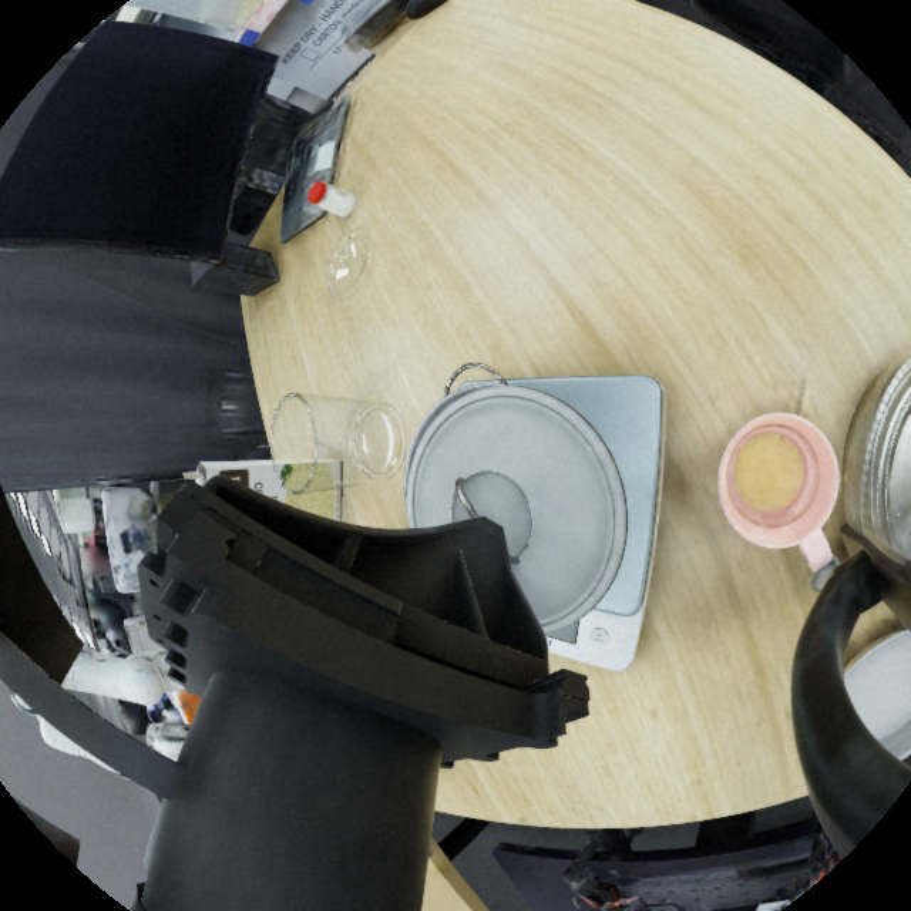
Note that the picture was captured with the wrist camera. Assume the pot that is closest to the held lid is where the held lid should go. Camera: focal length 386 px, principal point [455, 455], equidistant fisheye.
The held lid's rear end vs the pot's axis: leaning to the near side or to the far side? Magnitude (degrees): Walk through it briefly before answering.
Leading end at [502, 515]
10 mm back along its center line: [490, 519]
If it were straight, that would be at [490, 519]
The difference has a component of 0.3 px to the far side
At about 1.81 px/mm, that's 0.3 / 1.81 = 0.2 mm
Its rear end leans asin(0.2 / 10) = 1° that way, so its leading end points to the near side
Answer: 1° to the far side

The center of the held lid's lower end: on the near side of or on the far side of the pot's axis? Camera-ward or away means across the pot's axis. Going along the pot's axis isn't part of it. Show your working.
Leading end at [502, 515], pot at [481, 495]
Gap along the axis ≈ 16.4 mm
Pushed straight on, it lands at [519, 509]
Its miss has a component of 32.3 px to the near side
Scale that way ≈ 1.6 px/mm
Offset = 32.3 / 1.6 = 20.2 mm
Answer: Near side

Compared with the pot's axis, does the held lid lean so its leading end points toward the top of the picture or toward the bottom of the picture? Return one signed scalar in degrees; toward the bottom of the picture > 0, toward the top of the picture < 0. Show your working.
Leading end at [502, 515]
10 mm back along its center line: [490, 519]
If it were straight, that would be at [490, 519]
The difference has a component of 0.3 px toward the top of the picture
At about 2.19 px/mm, that's 0.3 / 2.19 = 0.1 mm
Its rear end leans asin(0.1 / 10) = 1° that way, so its leading end points toward the bottom of the picture
Answer: 1

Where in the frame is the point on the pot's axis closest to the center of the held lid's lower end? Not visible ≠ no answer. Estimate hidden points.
[463, 499]

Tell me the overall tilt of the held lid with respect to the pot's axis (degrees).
1
